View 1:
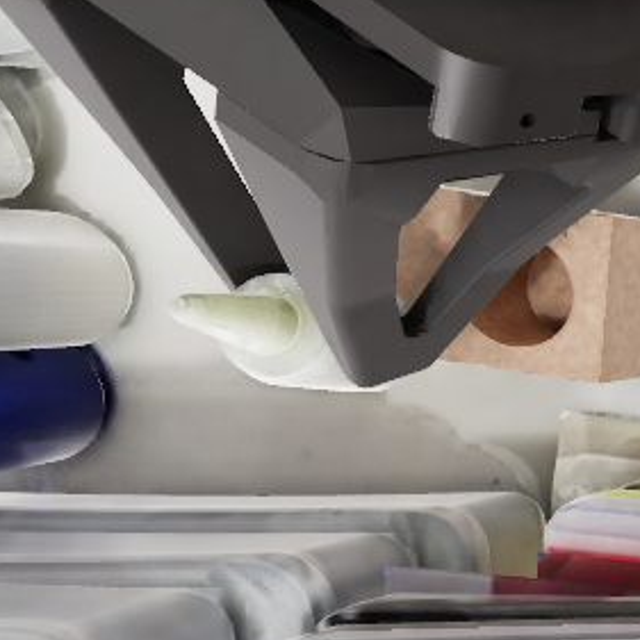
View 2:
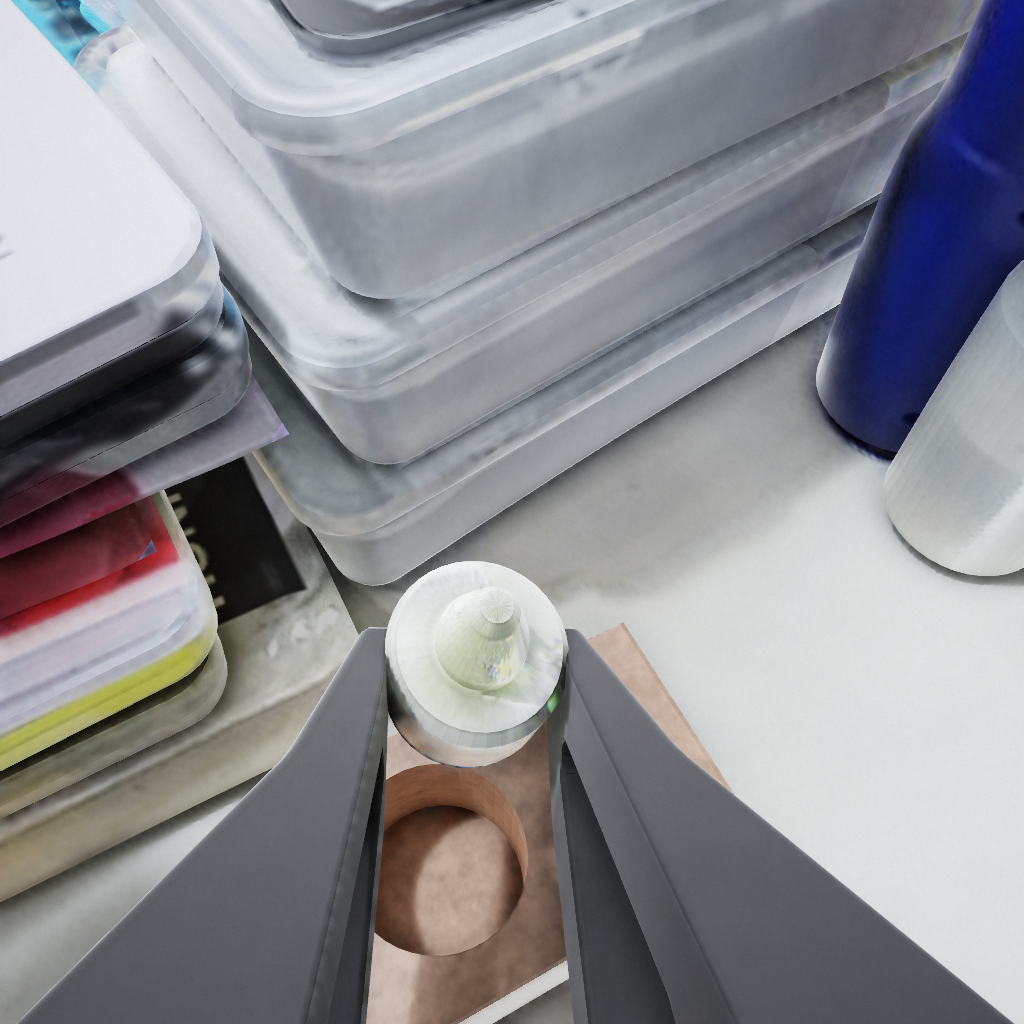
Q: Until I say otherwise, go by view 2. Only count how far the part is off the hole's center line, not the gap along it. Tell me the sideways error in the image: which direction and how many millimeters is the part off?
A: Right, 7.1 mm
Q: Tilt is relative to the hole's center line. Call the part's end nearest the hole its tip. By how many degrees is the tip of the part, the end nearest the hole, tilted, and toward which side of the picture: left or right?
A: 4.0° to the left
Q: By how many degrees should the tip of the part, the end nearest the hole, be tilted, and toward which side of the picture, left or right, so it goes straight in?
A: 4.0° to the right
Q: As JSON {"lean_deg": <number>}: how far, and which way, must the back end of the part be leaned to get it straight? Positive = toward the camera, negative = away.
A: {"lean_deg": -10.1}
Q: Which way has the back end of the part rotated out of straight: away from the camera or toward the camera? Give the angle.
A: Toward the camera, 10.1°
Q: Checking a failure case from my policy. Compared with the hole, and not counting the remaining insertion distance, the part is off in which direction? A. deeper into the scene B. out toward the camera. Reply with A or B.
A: A
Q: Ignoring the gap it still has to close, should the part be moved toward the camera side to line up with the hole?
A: Yes
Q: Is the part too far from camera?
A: Yes
